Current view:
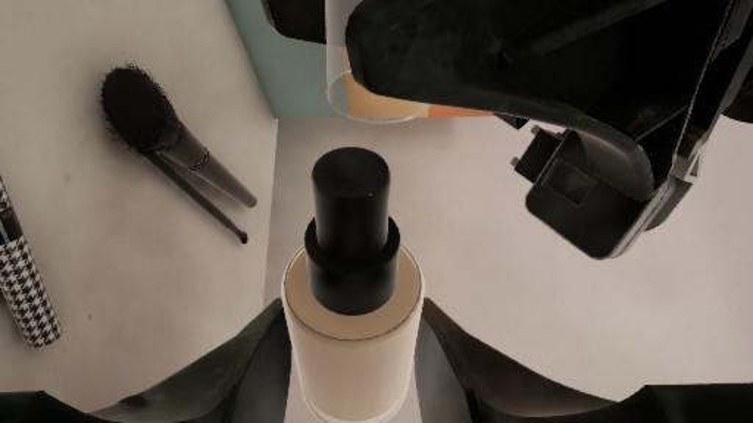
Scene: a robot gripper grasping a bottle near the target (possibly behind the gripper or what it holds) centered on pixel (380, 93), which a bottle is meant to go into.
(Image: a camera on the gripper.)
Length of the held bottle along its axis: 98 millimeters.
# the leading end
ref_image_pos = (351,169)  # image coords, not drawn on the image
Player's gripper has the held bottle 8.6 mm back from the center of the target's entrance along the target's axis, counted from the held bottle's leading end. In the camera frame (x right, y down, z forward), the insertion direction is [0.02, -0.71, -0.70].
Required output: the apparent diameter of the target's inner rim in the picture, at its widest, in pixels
102 px
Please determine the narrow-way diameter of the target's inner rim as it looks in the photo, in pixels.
53 px
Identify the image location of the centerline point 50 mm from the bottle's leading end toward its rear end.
(353,304)
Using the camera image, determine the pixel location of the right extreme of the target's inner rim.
(431,94)
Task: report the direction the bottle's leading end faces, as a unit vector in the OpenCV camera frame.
[0.02, -0.68, -0.73]
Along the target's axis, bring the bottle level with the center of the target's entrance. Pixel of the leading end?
(350,134)
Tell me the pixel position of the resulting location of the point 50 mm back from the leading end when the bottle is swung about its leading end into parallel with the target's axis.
(353,309)
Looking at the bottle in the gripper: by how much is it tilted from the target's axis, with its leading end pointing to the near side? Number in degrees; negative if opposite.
+2
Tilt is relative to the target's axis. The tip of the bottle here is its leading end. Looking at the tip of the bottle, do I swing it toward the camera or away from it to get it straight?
Away
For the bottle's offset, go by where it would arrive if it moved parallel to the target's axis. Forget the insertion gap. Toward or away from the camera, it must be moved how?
Away from the camera
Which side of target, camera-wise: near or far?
Near.
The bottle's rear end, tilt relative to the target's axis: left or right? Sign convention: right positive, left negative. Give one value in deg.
0
